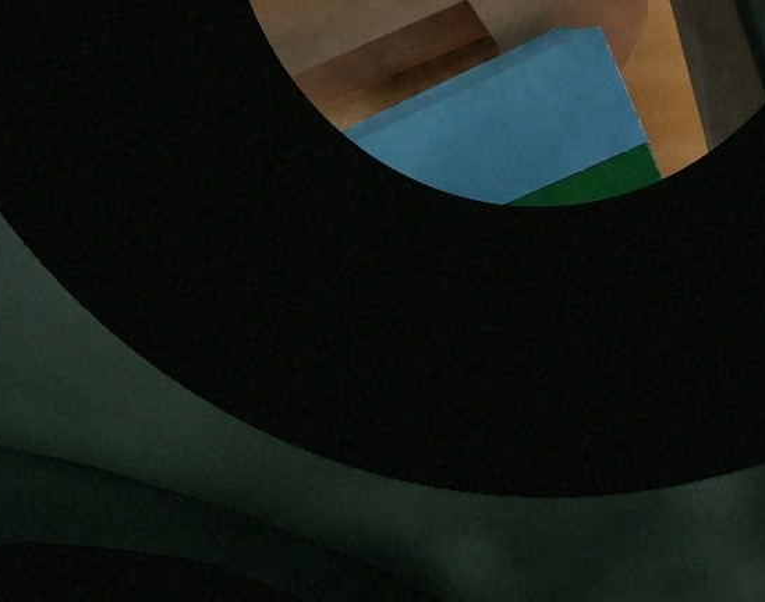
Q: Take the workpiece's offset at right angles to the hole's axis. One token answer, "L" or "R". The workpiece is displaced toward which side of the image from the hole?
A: R
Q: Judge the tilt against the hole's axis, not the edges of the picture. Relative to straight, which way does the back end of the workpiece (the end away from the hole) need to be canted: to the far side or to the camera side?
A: Far side
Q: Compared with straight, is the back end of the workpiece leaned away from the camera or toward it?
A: Toward the camera
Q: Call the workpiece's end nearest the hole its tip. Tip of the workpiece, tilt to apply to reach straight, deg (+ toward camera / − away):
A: 10°
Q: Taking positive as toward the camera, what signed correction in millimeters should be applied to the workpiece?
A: +2.5 mm
